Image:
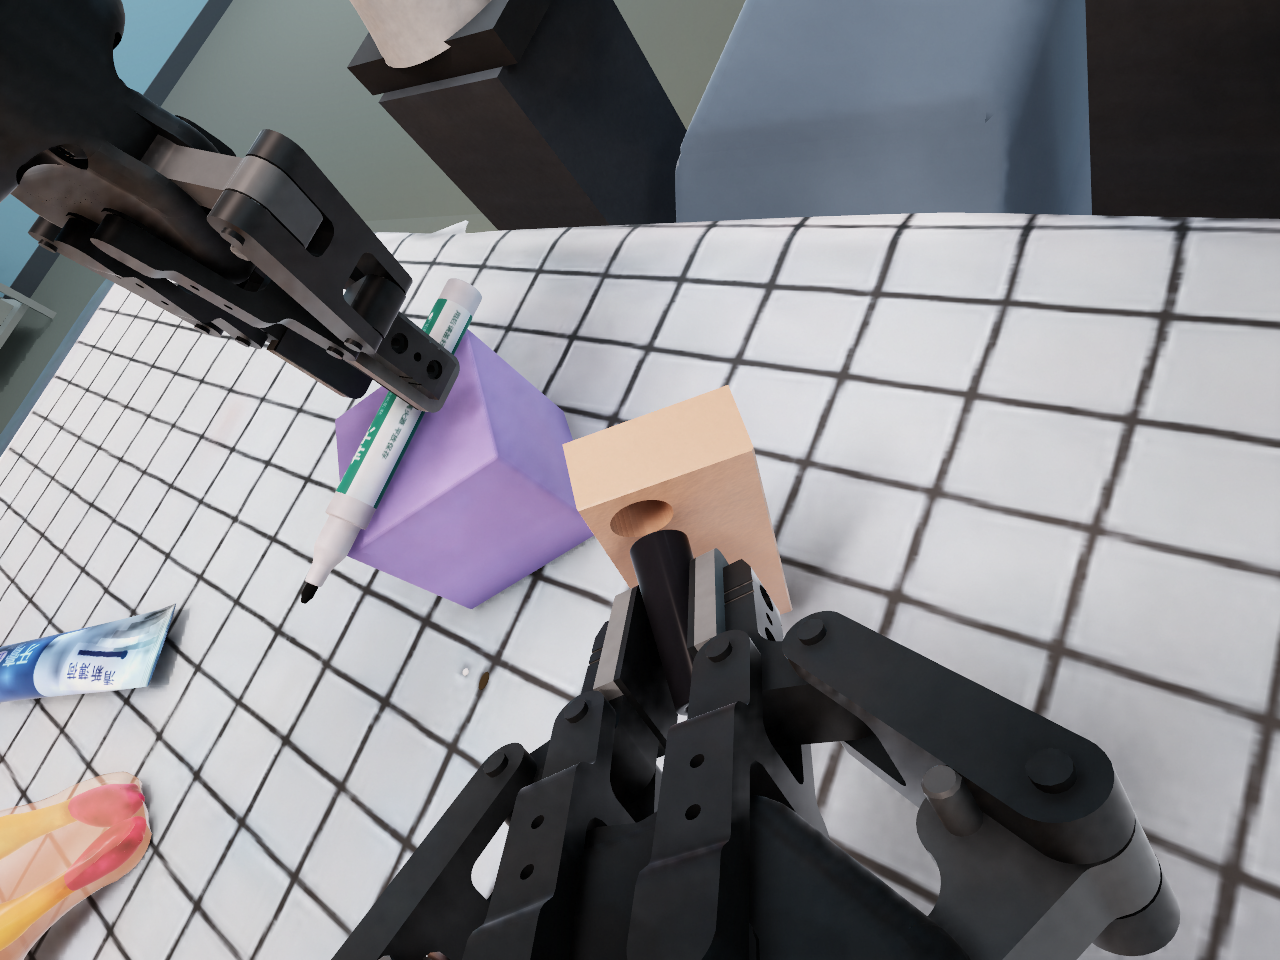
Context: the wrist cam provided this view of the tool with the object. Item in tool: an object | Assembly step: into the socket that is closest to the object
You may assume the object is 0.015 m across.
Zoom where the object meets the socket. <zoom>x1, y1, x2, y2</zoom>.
<zoom>510, 470, 750, 710</zoom>
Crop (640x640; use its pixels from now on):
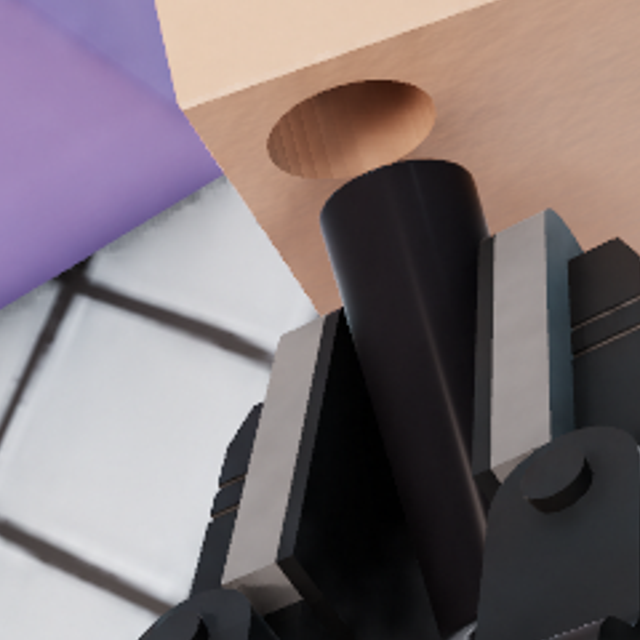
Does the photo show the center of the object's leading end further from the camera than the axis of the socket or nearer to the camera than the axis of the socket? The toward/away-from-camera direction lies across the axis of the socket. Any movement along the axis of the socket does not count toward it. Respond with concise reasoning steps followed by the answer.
Leading end at (396, 200), socket at (352, 131)
Gap along the axis ≈ 5.2 mm
Pushed straight in, it lands at (383, 154)
Its miss has a component of 30.6 px further from the camera
Scale that way ≈ 5.53 px/mm
Offset = 30.6 / 5.53 = 5.5 mm
=> further
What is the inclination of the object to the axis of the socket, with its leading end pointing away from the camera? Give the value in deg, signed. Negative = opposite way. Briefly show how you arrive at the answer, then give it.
Leading end at (396, 200)
30 mm back along its center line: (484, 499)
If it were straight, that would be at (481, 496)
The difference has a component of 3.6 px further from the camera
At about 4.3 px/mm, that's 3.6 / 4.3 = 0.8 mm
Its tail end leans asin(0.8 / 30) = 2° that way, so its leading end points nearer to the camera
=> -2
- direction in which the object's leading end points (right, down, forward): [-0.24, -0.81, 0.54]
